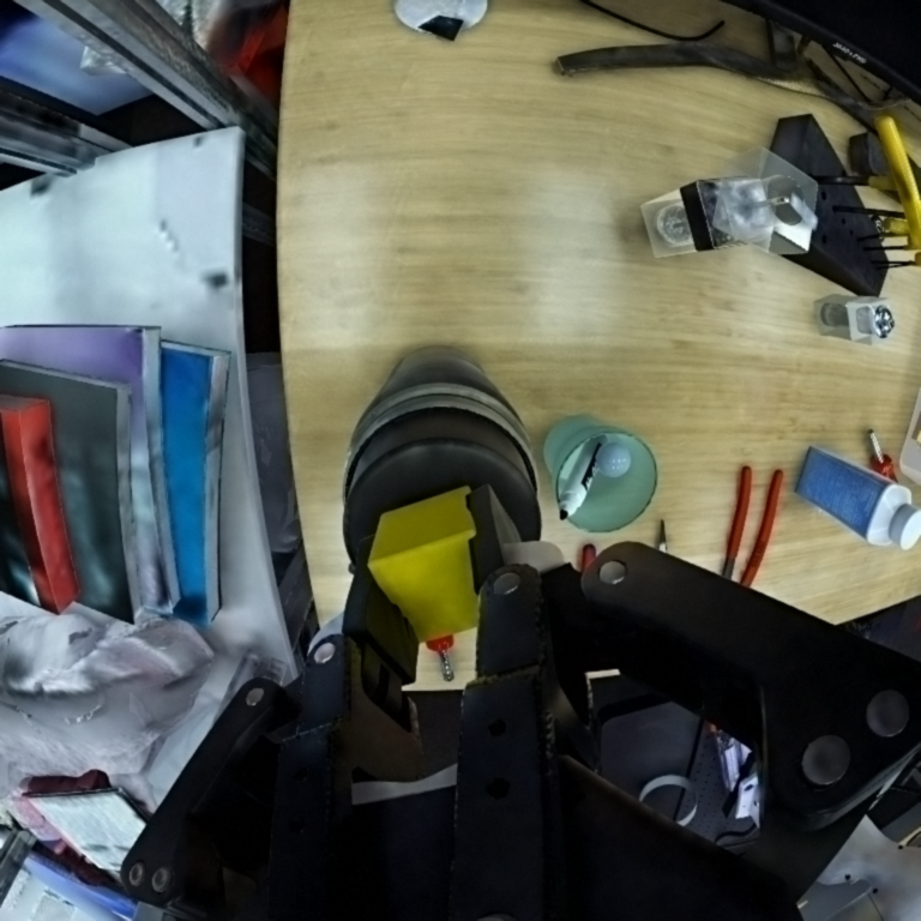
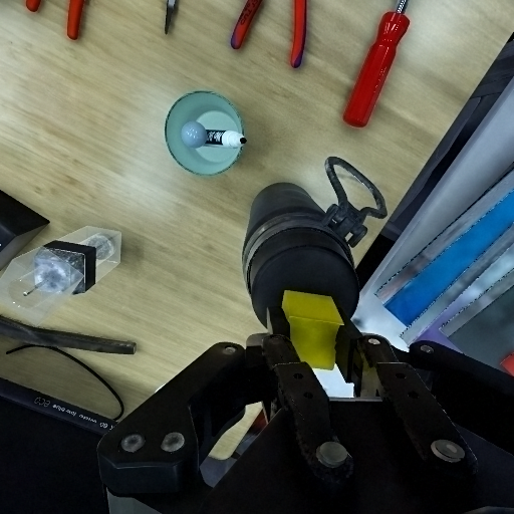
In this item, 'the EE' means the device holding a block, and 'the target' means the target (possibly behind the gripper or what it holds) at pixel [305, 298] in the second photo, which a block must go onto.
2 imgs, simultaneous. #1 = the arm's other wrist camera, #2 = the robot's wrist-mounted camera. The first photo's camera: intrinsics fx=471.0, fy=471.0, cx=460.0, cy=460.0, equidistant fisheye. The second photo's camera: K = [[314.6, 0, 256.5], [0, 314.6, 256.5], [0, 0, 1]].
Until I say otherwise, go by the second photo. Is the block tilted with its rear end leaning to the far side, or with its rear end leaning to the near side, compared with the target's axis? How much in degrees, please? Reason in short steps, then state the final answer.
If it were straight, the block would be seen about 31° from end-on
It's seen about 31° from end-on
Its rear end leans 31 - 31 = 0°
So: 0 degrees
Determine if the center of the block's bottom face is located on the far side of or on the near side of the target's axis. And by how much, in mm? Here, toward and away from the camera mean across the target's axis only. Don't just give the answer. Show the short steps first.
The second photo: leading end at [303, 314], target at [305, 298]
The first photo: leading end at [441, 538], target at [442, 538]
Let g be the gap along the axis, d the offset away from the second photo's camera, and s the offset to the right in the second photo
s ≈ -3.4 mm
In the second photo it looks 8.2 mm out along the axis: 0.47 g + 0.88 d + 0.02 s = 8.2
In the first photo it looks -0.1 mm out along the axis: 0.47 g - 0.64 d + 0.6 s = -0.1
Solving: g = 9.8 mm, d = 4.2 mm
So: Far side, 4.2 mm
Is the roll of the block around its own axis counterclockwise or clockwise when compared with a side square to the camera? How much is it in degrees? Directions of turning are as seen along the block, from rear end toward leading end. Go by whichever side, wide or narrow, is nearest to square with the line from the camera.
Clockwise, 22 degrees
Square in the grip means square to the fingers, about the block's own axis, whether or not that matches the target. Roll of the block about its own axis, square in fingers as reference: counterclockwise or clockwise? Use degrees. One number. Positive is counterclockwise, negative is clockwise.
-6
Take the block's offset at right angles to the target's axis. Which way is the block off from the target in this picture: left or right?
left
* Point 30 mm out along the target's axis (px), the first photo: [444, 593]
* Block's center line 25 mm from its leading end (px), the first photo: [442, 586]
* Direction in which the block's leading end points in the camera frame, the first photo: [-0.05, -0.32, 0.95]
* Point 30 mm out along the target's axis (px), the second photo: [313, 325]
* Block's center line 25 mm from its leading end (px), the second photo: [310, 340]
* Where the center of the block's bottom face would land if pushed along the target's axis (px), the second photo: [301, 305]
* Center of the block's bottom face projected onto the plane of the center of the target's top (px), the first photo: [440, 523]
